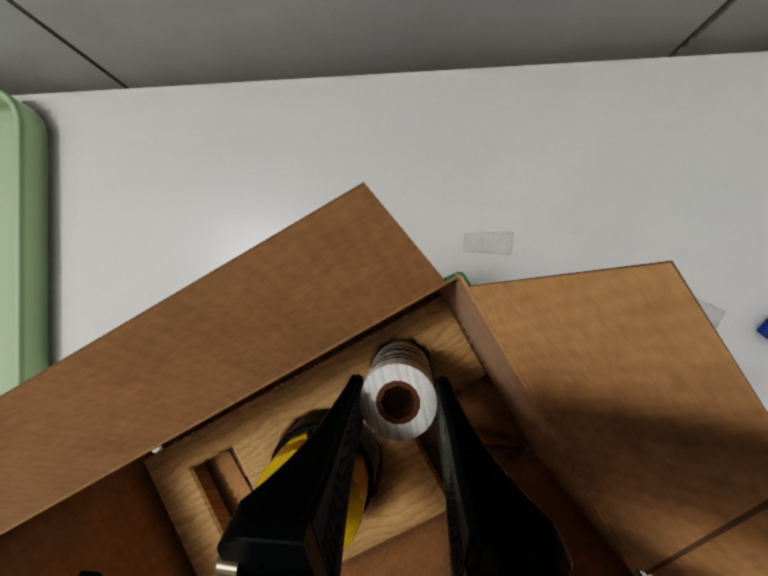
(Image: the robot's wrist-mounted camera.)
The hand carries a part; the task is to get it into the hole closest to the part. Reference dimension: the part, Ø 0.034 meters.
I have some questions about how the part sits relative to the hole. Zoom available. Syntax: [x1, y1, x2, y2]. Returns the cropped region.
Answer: [330, 300, 450, 420]
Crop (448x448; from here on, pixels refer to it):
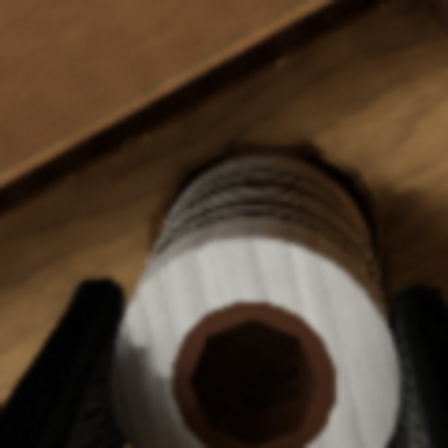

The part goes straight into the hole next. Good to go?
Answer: No. Tilt the part's back end 2.7° toward the top of the picture, pivoting on its leading end. Then guide it straight in.
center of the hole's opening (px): (268, 257)
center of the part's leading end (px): (265, 261)
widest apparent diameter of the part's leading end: 215 px
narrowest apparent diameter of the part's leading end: 208 px
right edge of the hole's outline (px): (390, 260)
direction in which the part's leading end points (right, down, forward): [0.09, -0.02, 1.00]
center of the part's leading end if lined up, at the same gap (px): (267, 263)
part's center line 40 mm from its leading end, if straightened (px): (255, 347)
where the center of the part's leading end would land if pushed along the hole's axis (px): (266, 255)
